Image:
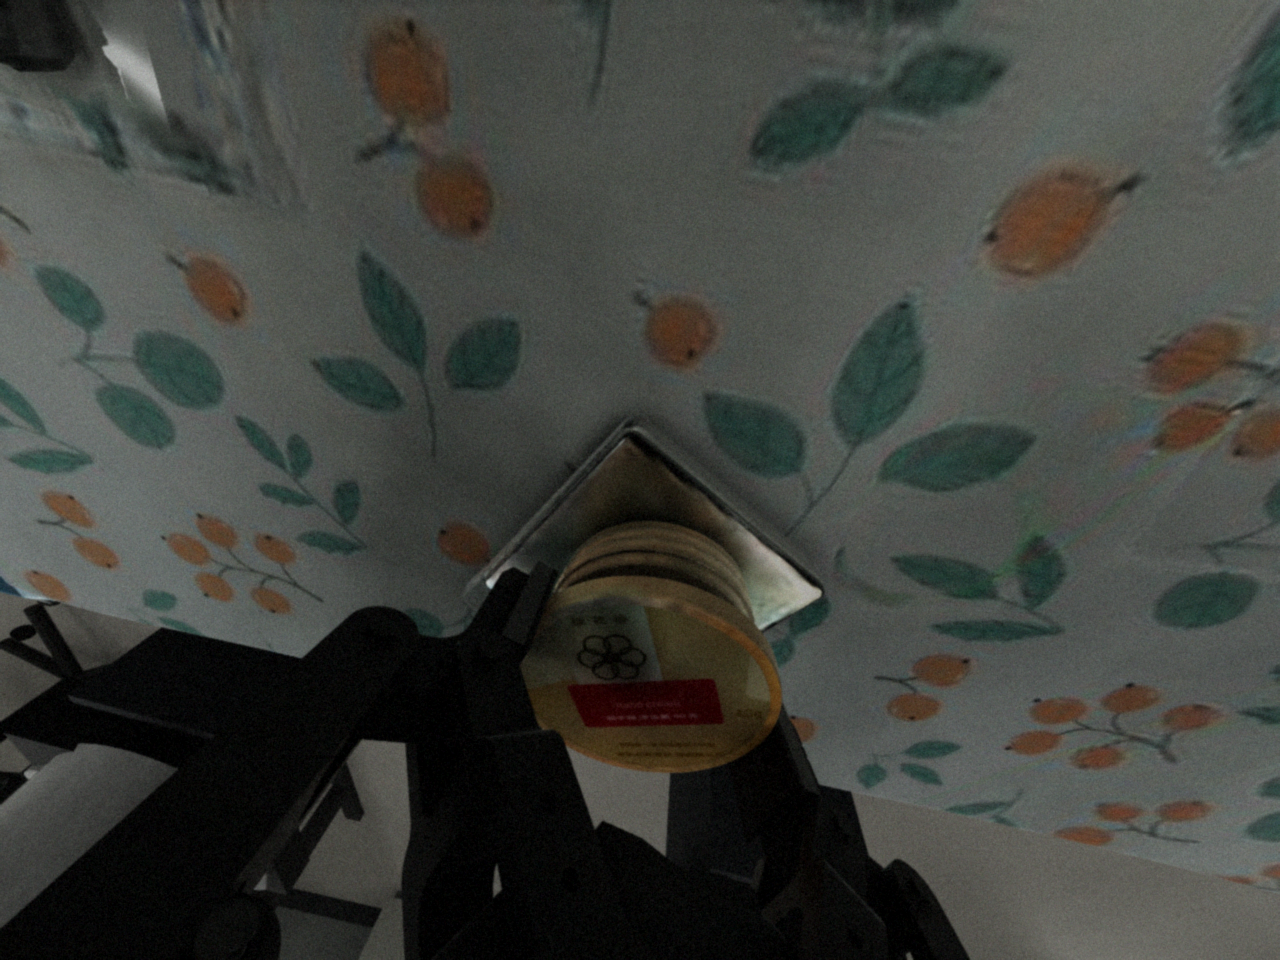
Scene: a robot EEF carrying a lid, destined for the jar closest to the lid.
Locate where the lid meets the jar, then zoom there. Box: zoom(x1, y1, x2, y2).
zoom(480, 380, 900, 800)
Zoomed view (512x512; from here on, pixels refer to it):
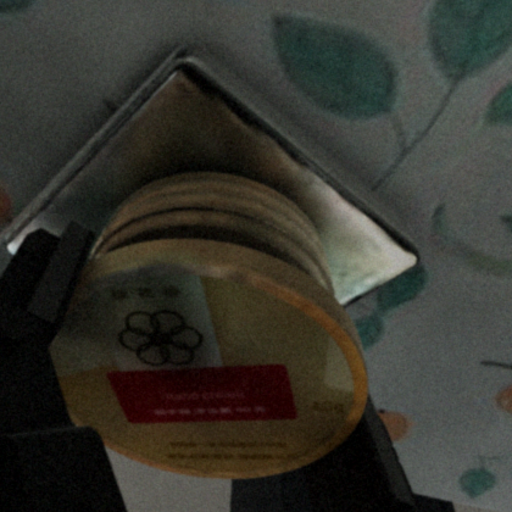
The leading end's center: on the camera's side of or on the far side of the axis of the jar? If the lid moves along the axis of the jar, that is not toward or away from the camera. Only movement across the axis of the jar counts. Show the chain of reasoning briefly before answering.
Leading end at [200, 359], jar at [204, 323]
Gap along the axis ≈ 20.6 mm
Pushed straight on, it lands at [209, 292]
Its miss has a component of 31.2 px towards the camera
Scale that way ≈ 2.5 px/mm
Offset = 31.2 / 2.5 = 12.5 mm
Answer: camera's side
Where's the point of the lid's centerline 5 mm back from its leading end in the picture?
[198, 378]
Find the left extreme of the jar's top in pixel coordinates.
[80, 304]
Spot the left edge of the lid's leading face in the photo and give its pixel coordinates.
[48, 335]
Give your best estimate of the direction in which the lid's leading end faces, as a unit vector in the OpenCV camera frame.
[0.12, -0.47, 0.87]
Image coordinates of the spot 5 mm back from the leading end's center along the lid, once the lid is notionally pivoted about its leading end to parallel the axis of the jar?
[198, 378]
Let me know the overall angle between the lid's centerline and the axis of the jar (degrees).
1
